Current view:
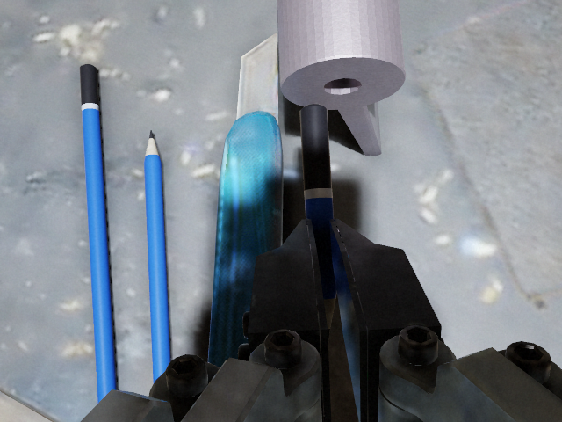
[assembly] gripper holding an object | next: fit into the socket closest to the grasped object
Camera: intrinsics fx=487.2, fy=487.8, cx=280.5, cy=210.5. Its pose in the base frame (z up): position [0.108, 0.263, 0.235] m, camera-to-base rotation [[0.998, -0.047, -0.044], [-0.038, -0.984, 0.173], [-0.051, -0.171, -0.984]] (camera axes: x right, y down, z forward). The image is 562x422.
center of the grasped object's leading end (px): x=313, y=104
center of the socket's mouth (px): x=342, y=86
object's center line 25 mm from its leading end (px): x=318, y=195
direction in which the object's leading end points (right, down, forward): [-0.05, -1.00, 0.08]
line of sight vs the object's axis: 74°
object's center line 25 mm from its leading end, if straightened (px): x=317, y=194
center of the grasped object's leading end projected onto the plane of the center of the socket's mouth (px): x=311, y=79
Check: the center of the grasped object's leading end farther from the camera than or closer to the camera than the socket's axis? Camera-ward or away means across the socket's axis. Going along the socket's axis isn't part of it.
closer
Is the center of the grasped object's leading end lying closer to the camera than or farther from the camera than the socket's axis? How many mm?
6.5 mm closer
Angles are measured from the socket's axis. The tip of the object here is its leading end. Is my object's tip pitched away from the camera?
No.
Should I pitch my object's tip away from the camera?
Yes.
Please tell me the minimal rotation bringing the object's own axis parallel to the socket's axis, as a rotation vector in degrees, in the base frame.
[-6, 0, -1]
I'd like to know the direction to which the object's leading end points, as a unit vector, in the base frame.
[-0.01, 1.00, 0.10]
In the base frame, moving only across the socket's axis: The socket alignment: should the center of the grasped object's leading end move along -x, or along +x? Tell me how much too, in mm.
8.9 mm +x
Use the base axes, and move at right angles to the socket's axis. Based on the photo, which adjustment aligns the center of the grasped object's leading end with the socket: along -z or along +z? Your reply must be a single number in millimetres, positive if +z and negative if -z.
-5.9
